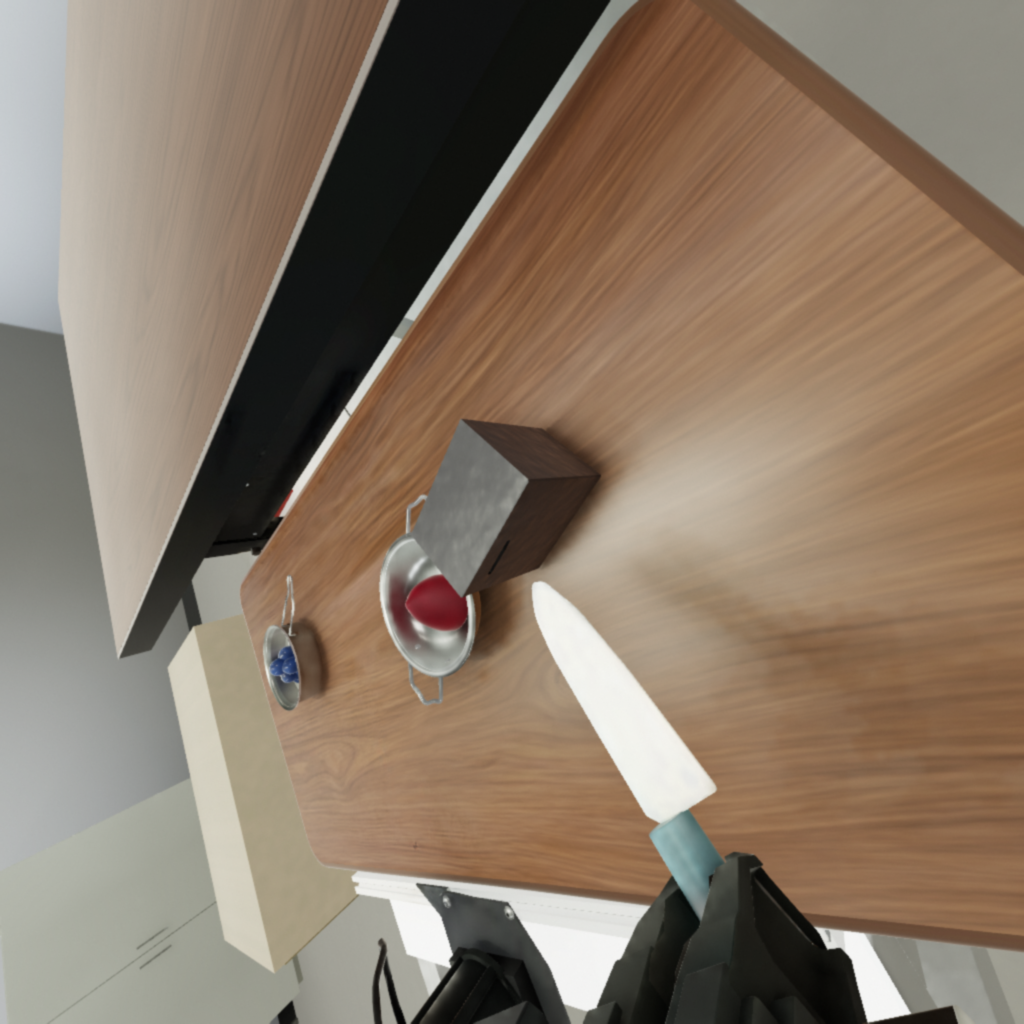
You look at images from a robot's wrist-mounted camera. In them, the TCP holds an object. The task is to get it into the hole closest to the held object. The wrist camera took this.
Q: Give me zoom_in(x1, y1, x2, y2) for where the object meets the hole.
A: zoom_in(400, 470, 810, 880)
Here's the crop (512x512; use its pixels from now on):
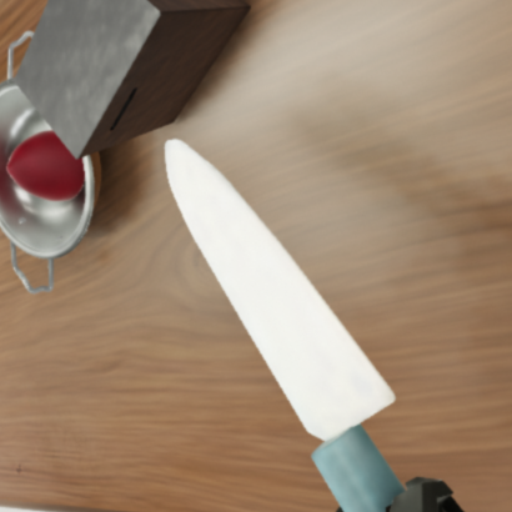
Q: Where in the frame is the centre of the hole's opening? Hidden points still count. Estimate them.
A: [123, 109]
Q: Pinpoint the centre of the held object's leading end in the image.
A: [167, 141]
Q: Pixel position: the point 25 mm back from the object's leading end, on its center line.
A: [207, 204]
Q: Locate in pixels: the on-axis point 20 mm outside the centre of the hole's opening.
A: [157, 147]
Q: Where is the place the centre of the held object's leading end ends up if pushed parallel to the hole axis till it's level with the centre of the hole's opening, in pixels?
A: [119, 90]
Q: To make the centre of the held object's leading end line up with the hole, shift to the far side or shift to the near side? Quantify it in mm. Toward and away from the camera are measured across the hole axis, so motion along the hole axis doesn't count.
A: 15.4 mm to the far side
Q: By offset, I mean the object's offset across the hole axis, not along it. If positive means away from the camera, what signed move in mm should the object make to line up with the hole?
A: +15.4 mm
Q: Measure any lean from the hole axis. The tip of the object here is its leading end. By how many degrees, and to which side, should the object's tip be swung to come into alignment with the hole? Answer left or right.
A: 10 degrees, left
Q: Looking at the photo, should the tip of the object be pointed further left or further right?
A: It should be pointed further left.
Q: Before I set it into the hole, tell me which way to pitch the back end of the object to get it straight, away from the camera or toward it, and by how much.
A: Away from the camera by 13°
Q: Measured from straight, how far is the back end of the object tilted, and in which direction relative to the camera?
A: 13°, toward the camera
